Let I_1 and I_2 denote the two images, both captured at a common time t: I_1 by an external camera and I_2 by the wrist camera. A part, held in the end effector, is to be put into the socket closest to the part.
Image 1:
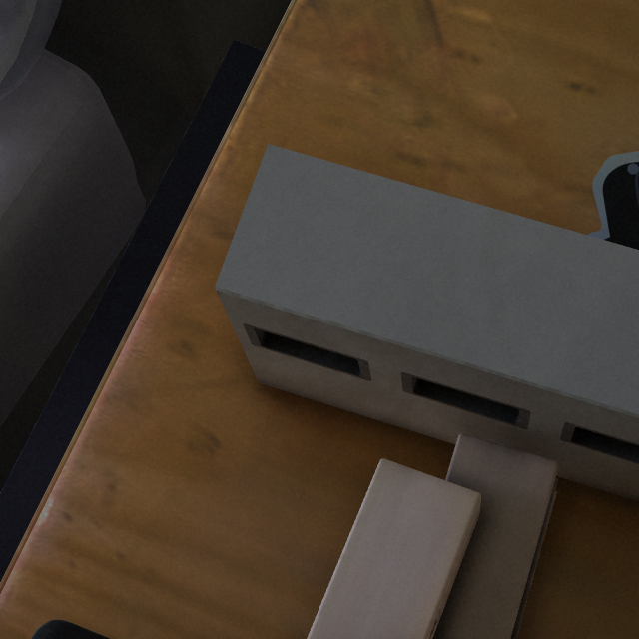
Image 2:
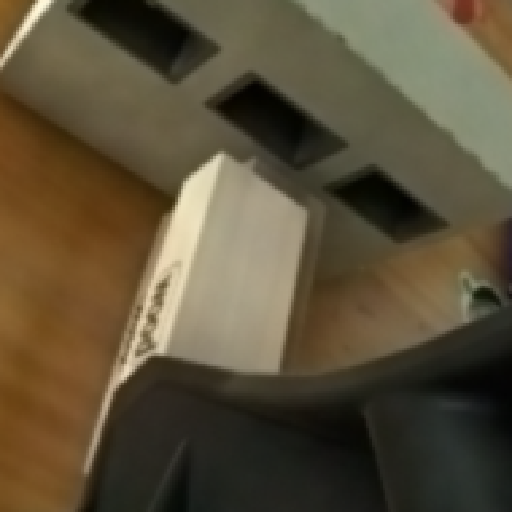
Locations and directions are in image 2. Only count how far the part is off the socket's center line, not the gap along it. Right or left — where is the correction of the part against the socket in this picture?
Right
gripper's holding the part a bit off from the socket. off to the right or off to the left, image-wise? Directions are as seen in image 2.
to the left
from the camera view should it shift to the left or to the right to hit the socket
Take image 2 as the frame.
to the right
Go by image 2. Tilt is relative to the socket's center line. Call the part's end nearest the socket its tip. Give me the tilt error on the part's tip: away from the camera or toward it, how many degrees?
Away from the camera, 8.4°
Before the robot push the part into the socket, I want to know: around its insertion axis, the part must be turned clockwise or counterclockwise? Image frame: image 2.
Clockwise
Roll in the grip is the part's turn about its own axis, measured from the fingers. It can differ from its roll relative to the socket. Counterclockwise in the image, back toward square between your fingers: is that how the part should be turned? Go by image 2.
No
